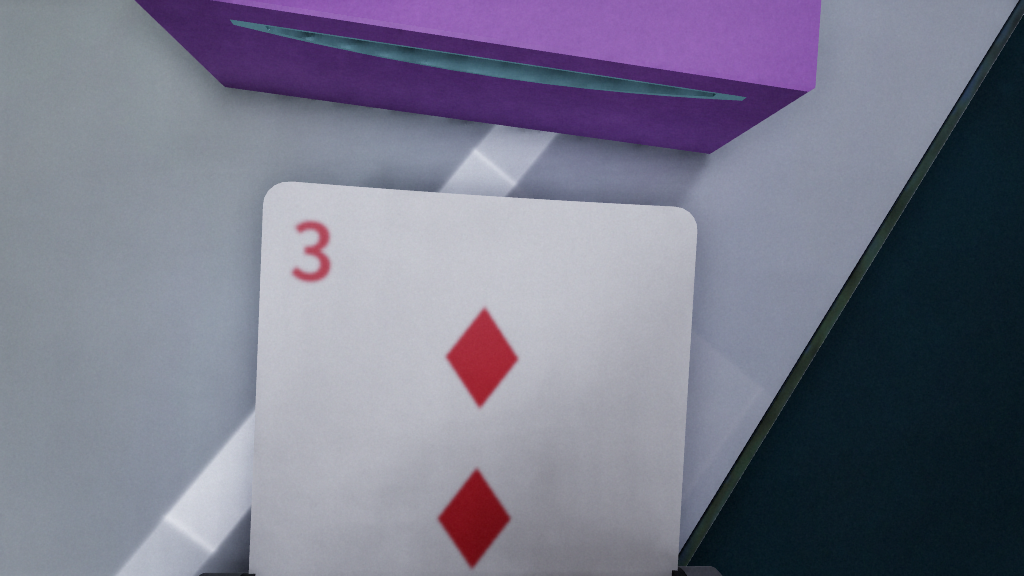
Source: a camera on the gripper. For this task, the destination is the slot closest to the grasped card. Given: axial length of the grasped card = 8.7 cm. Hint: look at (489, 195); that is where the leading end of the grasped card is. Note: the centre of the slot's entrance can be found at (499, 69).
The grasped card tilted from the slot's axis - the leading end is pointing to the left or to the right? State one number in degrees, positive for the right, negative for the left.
-3.2
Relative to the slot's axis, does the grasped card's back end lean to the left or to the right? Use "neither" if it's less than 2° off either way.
Right
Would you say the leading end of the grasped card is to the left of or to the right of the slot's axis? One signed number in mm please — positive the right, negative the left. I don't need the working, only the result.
0.5
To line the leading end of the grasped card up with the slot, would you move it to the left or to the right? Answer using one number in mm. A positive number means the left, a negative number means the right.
0.5
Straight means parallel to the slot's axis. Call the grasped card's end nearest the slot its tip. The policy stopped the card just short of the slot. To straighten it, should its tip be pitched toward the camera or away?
Its tip should be pitched away from the camera.
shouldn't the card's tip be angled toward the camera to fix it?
no
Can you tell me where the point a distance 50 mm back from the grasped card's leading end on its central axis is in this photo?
(471, 566)
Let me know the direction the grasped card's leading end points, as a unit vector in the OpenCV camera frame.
[0.05, -1.00, -0.02]
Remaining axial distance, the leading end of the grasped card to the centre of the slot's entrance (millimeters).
17.1 mm
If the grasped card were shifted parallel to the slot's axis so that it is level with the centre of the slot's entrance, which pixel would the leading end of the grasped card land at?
(503, 70)
